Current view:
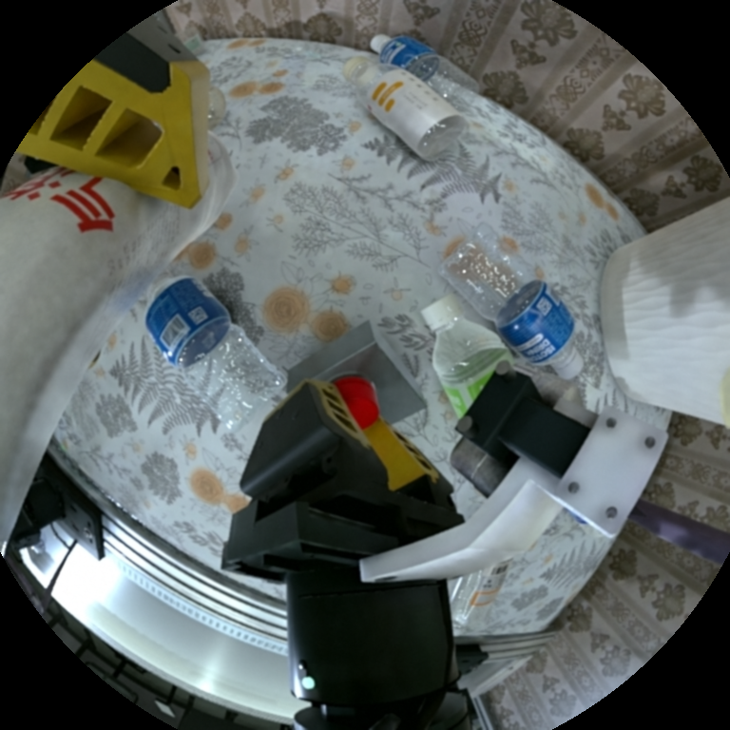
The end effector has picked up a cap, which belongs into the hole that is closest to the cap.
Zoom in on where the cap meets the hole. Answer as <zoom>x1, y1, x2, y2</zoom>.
<zoom>290, 310, 410, 430</zoom>
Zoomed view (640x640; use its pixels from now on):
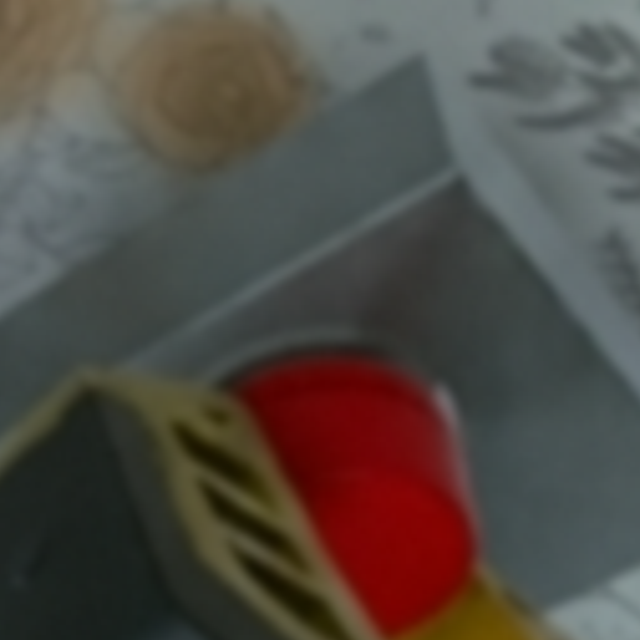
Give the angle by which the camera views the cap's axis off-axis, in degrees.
45°
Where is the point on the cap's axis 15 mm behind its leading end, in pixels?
(337, 560)
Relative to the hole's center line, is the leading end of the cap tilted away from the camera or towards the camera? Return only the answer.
Away
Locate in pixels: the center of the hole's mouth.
(320, 440)
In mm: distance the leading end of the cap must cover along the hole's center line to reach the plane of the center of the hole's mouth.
8.5 mm
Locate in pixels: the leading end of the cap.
(322, 459)
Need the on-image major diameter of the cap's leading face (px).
267 px
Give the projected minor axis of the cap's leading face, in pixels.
189 px
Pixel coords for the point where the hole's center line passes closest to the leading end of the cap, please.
(328, 495)
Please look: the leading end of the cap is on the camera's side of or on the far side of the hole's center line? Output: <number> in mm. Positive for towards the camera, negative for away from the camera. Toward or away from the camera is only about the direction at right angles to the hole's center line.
6.2
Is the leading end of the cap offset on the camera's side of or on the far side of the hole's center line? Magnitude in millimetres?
Camera's side, 6.2 mm
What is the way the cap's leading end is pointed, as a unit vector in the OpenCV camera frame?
[-0.14, -0.62, 0.77]
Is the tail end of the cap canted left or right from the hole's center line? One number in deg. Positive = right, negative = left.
0
